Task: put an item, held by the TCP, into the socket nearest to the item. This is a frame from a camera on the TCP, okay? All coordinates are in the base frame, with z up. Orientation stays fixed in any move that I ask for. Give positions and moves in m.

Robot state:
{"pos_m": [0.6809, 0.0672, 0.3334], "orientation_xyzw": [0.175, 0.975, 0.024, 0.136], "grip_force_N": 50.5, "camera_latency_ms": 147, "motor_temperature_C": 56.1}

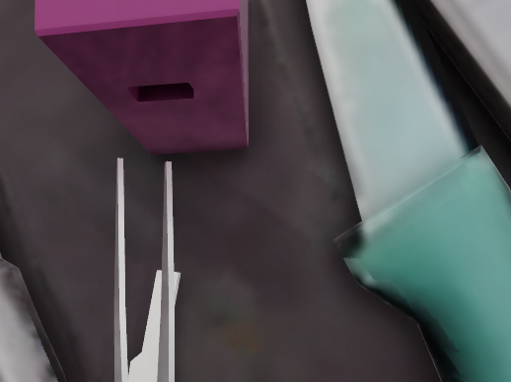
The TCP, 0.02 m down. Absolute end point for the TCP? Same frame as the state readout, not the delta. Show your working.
Now at [0.6809, 0.0672, 0.3334]
Move by [0.0000, 0.0000, -0.0200]
x: 0.6809 + 0.0000 = 0.6809
y: 0.0672 + 0.0000 = 0.0672
z: 0.3334 - 0.0200 = 0.3134
Answer: [0.6809, 0.0672, 0.3134]
